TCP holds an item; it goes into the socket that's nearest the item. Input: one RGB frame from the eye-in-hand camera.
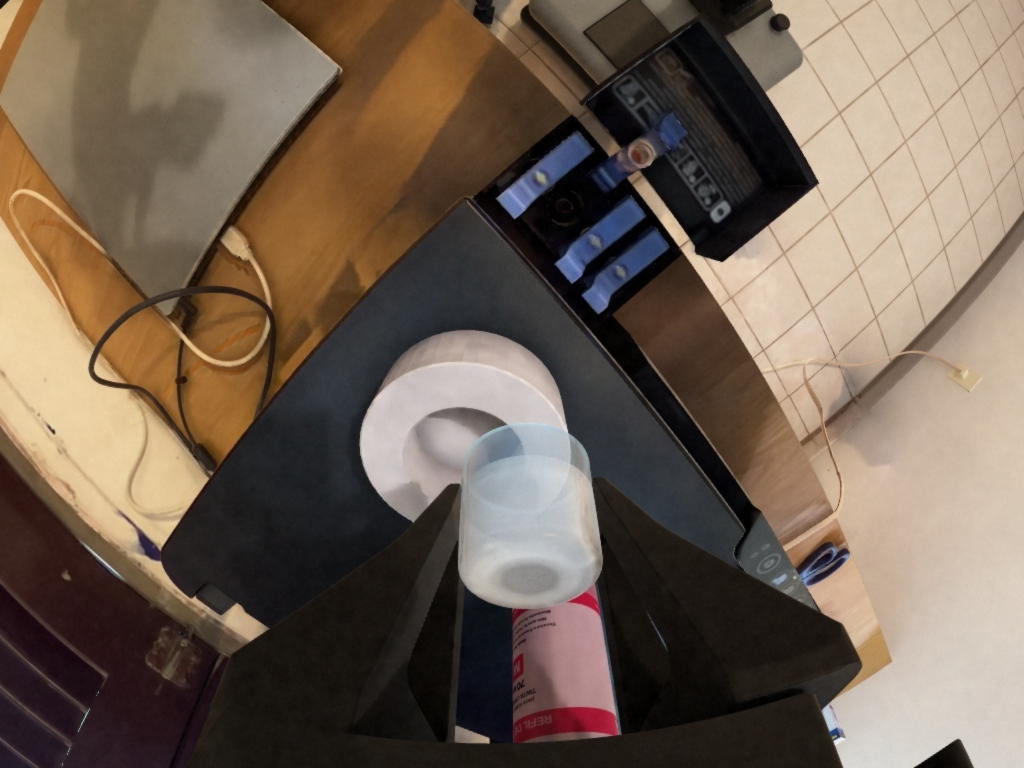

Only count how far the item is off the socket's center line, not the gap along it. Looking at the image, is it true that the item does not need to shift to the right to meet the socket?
Yes

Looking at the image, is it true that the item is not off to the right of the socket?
No

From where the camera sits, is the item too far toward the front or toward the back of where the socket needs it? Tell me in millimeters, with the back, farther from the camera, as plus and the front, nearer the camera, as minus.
-8.1 mm

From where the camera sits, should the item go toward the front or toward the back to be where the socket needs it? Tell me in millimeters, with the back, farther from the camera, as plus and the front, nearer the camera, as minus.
+8.1 mm

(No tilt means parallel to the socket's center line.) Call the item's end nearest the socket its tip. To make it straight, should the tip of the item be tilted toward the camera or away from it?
The tip should be tilted 7° away from the camera.

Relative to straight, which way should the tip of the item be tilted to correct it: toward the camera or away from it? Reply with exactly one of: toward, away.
away
